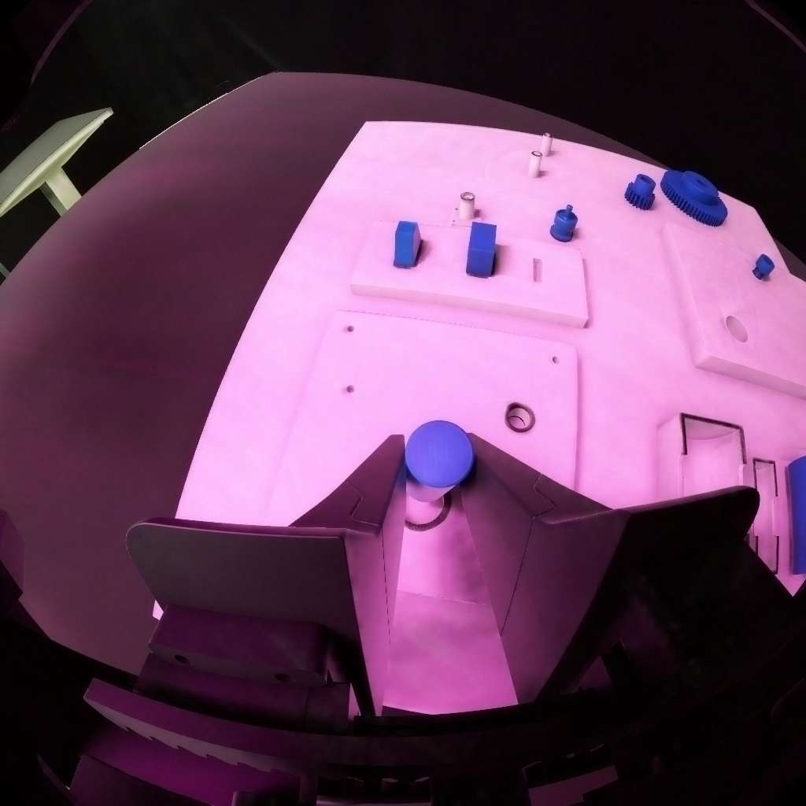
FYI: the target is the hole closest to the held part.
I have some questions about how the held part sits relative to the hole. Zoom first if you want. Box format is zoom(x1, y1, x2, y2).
zoom(350, 410, 510, 570)
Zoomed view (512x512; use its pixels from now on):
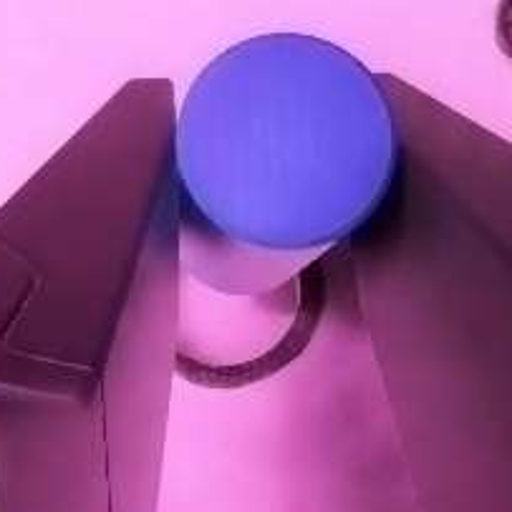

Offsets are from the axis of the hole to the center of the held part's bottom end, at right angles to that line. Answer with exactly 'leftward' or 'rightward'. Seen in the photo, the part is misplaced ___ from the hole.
rightward

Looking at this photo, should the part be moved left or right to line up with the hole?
It should be moved left.

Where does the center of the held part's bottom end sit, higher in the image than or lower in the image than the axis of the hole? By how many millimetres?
Higher, 7.0 mm

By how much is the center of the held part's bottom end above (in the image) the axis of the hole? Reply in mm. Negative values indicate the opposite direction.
7.0

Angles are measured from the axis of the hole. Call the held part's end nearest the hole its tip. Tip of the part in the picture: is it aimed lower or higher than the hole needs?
higher

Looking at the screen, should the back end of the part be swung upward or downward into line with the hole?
upward

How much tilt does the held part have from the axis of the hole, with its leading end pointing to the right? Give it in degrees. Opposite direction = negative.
-4.2

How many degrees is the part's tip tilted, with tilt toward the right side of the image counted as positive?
-4.2°

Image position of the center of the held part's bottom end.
(241, 224)

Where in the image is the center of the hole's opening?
(223, 289)

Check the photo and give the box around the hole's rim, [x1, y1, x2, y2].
[146, 215, 300, 365]

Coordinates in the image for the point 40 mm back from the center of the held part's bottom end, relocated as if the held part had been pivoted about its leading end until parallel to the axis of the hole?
(238, 117)

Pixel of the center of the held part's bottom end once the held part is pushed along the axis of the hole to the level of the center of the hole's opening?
(241, 227)
